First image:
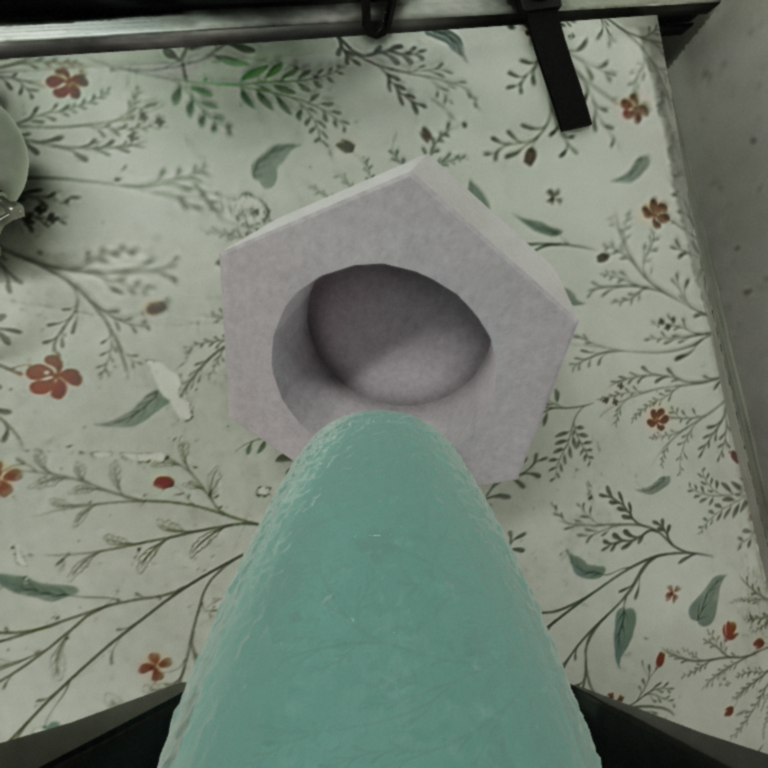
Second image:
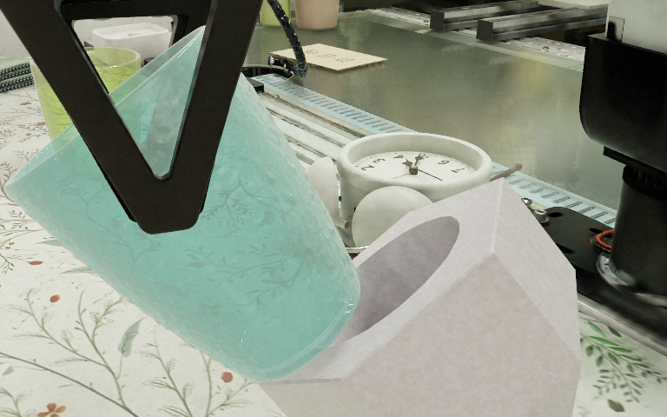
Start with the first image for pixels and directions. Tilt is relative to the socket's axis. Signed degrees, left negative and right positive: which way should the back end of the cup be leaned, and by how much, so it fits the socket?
-10.1°
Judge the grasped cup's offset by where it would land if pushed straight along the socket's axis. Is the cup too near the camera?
No
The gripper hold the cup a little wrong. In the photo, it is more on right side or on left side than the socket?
Right side
